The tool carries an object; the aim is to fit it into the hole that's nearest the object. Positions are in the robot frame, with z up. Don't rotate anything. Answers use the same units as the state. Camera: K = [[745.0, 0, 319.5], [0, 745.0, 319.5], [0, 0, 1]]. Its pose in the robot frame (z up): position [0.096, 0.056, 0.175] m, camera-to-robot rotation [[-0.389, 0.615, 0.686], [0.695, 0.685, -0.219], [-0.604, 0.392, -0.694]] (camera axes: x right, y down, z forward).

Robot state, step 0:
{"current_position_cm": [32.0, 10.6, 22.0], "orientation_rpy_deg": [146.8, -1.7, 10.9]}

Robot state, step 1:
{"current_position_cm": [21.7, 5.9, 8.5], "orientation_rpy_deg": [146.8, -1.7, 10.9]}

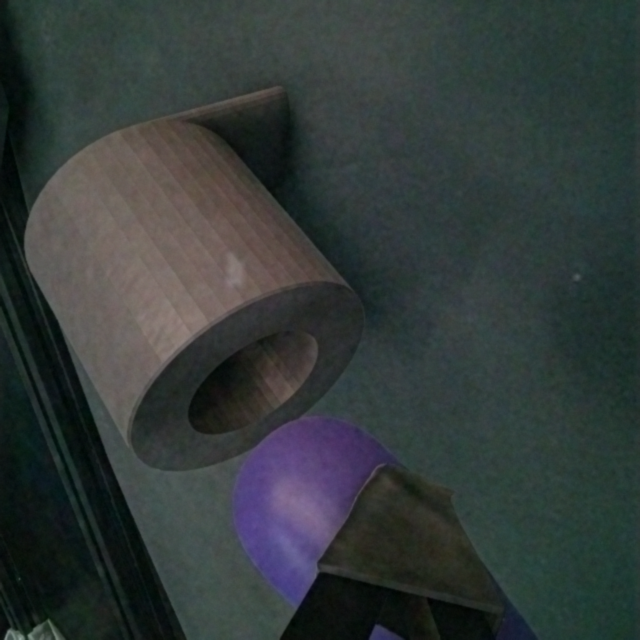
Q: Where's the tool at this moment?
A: [21.7, 5.9, 8.5]

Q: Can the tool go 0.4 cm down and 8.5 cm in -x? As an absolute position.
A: [13.2, 5.9, 8.1]

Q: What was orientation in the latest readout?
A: [146.8, -1.7, 10.9]
